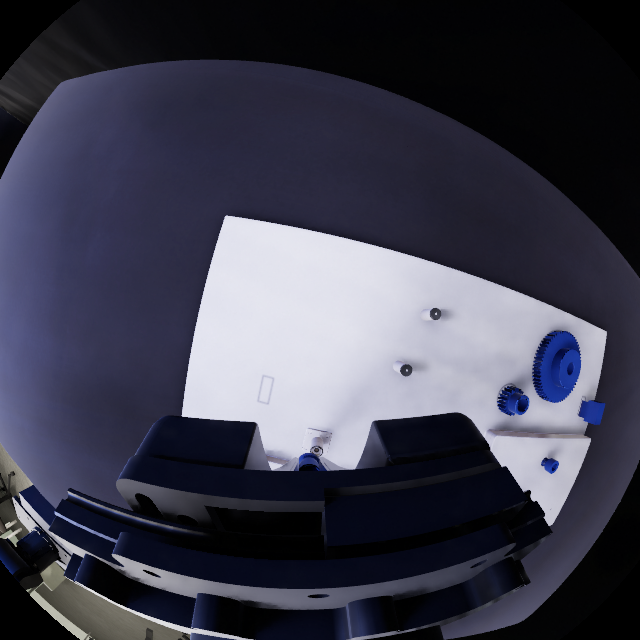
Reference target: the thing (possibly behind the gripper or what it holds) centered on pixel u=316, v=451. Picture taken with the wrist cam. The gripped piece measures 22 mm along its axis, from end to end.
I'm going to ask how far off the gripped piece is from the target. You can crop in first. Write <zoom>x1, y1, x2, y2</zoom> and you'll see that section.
<zoom>270, 400, 370, 500</zoom>
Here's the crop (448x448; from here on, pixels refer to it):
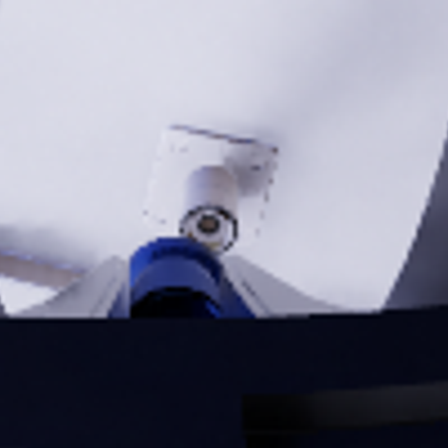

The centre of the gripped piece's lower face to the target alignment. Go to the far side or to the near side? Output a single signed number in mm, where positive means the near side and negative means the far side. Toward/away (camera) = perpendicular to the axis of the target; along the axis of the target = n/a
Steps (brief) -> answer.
Leading end at (173, 279), target at (208, 231)
Gap along the axis ≈ 11.8 mm
Pushed straight on, it lands at (177, 241)
Its miss has a component of 11.6 px to the far side
Scale that way ≈ 6.05 px/mm
Offset = 11.6 / 6.05 = 1.9 mm
=> 1.9

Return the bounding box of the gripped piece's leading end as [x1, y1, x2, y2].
[121, 234, 226, 323]

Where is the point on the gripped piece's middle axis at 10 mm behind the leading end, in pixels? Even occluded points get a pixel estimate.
(175, 314)

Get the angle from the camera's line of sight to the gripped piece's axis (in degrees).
27

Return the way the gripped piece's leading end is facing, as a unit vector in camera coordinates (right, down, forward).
[-0.05, 0.04, 1.00]
